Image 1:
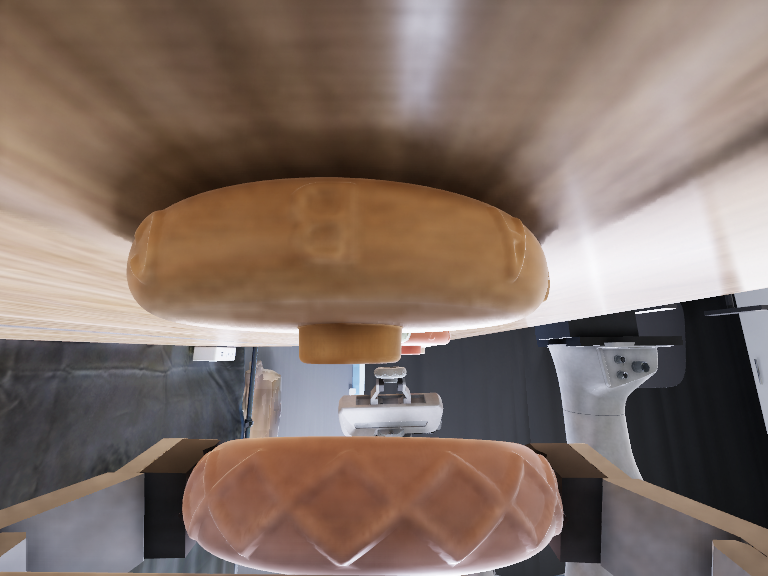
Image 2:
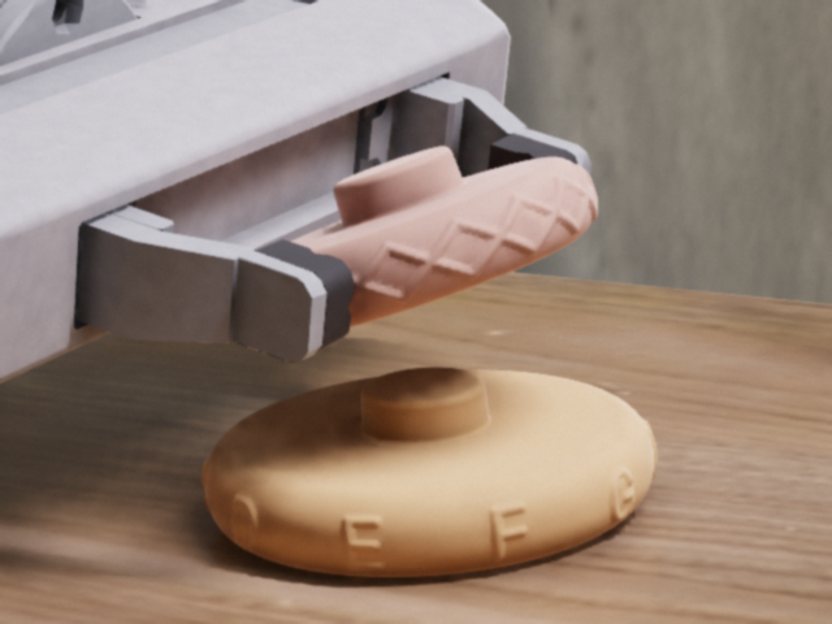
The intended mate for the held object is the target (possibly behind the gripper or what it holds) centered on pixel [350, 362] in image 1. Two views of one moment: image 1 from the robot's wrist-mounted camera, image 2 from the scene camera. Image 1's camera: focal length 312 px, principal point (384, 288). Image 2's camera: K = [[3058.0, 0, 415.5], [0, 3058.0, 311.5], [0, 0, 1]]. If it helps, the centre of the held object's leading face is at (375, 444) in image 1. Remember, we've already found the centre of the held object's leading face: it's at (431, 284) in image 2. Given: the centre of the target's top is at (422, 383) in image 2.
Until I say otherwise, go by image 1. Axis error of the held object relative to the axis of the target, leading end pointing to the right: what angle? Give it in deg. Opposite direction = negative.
2.1
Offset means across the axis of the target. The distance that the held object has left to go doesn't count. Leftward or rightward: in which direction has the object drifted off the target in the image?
Rightward
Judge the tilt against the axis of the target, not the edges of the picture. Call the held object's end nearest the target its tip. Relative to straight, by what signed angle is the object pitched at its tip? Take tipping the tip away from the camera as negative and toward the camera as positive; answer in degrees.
-17.0°
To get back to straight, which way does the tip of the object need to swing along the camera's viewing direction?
Toward the camera
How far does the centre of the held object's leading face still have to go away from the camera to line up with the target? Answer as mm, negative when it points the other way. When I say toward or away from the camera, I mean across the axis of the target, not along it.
1
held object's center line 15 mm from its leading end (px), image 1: (374, 520)
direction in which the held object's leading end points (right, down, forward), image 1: [0.01, -0.88, 0.48]
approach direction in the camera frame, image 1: [-0.01, -0.98, 0.20]
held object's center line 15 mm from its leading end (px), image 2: (407, 216)
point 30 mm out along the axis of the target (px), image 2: (411, 243)
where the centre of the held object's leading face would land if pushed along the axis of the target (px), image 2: (438, 374)
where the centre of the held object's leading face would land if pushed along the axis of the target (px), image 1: (375, 362)
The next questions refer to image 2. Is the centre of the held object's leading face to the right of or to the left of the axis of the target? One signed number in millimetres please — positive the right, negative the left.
3
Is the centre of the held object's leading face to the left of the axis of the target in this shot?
no
